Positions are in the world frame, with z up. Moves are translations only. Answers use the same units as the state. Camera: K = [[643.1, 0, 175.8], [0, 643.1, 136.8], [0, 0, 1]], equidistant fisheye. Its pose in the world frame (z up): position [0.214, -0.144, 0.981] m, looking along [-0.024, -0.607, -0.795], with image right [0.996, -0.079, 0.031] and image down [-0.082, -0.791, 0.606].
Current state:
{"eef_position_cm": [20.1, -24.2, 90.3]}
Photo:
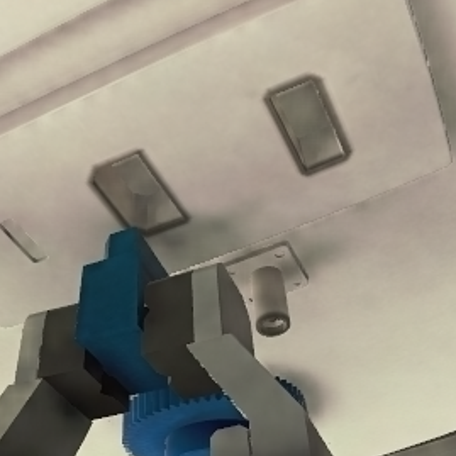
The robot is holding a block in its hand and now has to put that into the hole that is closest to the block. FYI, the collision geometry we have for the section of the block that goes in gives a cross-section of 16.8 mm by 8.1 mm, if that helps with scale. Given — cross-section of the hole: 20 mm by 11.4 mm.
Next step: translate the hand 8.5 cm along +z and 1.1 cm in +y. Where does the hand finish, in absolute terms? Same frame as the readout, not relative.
[20.1, -23.1, 98.8]

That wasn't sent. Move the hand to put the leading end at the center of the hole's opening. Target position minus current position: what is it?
[0.1, 1.1, -0.6]
